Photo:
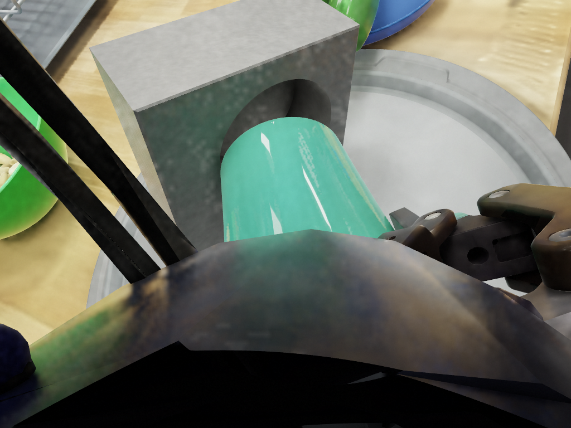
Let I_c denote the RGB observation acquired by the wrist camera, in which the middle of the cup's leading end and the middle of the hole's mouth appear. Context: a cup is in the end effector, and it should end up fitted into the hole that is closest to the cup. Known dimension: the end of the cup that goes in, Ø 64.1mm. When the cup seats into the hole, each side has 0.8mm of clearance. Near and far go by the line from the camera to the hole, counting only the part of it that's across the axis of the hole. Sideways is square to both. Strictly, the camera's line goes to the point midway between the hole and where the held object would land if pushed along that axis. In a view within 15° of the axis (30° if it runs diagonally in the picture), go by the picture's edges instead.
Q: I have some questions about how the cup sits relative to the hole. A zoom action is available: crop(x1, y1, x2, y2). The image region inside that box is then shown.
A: crop(130, 10, 430, 310)
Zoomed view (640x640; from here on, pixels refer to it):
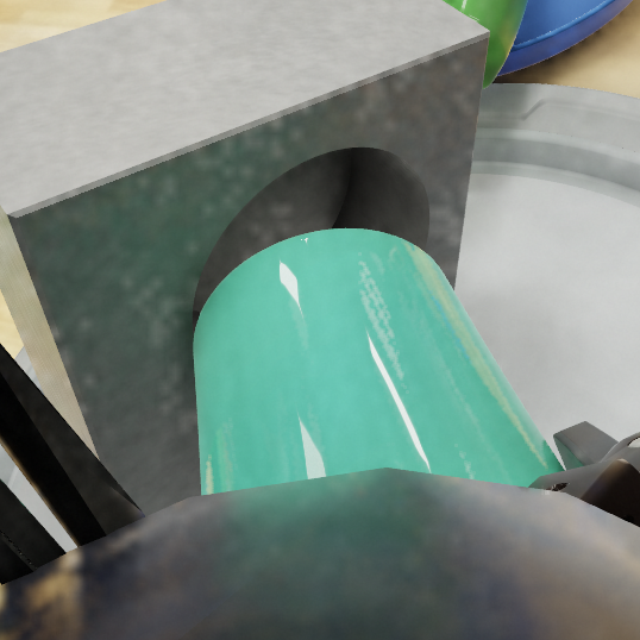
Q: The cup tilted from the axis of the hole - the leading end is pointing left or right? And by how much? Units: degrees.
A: 20 degrees right
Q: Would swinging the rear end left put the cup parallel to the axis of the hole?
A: No
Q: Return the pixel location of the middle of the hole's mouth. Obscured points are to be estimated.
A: (317, 278)
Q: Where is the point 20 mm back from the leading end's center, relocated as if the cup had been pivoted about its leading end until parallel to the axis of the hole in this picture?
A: (373, 373)
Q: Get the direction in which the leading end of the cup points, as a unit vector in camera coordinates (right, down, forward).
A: [-0.22, -0.80, 0.56]
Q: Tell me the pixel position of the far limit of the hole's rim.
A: (371, 336)
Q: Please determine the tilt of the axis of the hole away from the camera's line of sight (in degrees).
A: 51
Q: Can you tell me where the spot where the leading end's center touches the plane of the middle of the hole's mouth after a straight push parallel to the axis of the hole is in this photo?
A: (295, 291)
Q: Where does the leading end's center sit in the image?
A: (321, 318)
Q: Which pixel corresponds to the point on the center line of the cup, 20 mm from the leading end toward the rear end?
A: (341, 386)
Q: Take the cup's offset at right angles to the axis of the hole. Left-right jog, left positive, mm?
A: -6 mm
